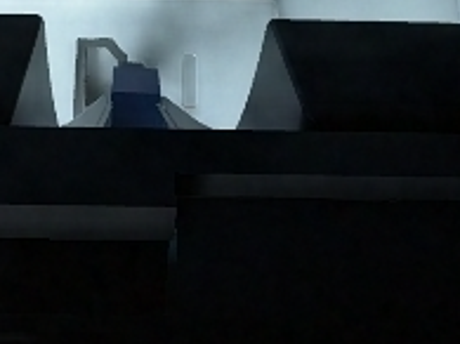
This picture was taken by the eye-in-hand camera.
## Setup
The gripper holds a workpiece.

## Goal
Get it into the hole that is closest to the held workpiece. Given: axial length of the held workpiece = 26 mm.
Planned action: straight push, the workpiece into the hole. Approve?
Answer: No. Swing the workpiece's rear end 10° toward the top of the picture, pivoting on its leading end. Move the workpiece 0.010 m to the left and 0.002 m toward the top of the picture. Then guide it straight in.
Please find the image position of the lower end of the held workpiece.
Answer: (133, 92)
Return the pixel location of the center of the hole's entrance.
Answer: (99, 80)
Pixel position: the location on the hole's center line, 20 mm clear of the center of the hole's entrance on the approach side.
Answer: (96, 95)
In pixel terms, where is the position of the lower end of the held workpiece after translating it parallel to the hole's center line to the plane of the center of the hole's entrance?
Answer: (132, 86)
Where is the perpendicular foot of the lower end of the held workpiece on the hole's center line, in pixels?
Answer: (98, 86)
